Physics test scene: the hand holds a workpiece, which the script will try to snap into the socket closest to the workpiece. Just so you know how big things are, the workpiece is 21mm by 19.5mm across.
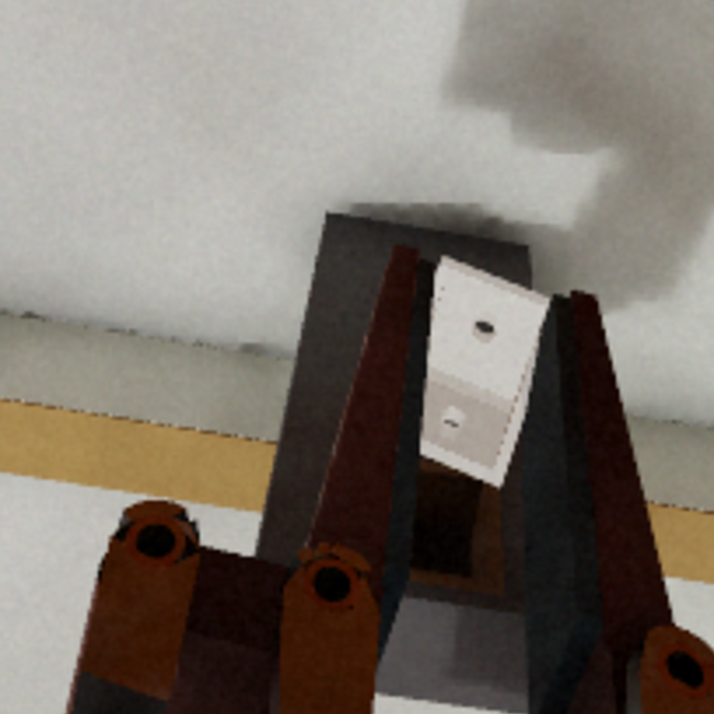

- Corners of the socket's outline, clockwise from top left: (359, 460), (484, 480), (487, 579), (348, 558)
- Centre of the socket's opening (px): (420, 517)

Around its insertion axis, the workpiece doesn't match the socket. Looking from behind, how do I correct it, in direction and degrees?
Counter-clockwise by 13.9°

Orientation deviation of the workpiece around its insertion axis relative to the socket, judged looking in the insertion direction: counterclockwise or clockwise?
clockwise
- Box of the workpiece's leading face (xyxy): [375, 360, 522, 487]

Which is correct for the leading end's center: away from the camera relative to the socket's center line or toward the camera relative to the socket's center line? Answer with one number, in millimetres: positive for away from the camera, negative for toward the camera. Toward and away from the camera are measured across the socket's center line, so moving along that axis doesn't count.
0
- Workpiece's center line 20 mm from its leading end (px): (485, 322)
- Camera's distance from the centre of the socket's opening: 21.8 cm
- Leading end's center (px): (452, 420)

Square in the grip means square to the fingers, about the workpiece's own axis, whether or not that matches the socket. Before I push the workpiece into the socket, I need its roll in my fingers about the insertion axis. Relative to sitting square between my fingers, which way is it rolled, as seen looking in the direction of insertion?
Clockwise

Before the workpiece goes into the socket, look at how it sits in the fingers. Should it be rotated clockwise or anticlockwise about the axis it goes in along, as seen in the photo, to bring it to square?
It should be rotated anticlockwise.
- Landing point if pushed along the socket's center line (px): (429, 521)
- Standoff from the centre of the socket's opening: 21 mm

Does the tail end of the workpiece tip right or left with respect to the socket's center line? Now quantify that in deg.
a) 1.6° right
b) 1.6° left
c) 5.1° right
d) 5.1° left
c

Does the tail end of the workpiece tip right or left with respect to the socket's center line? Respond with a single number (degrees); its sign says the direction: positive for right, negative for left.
5.1
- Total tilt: 5.1°
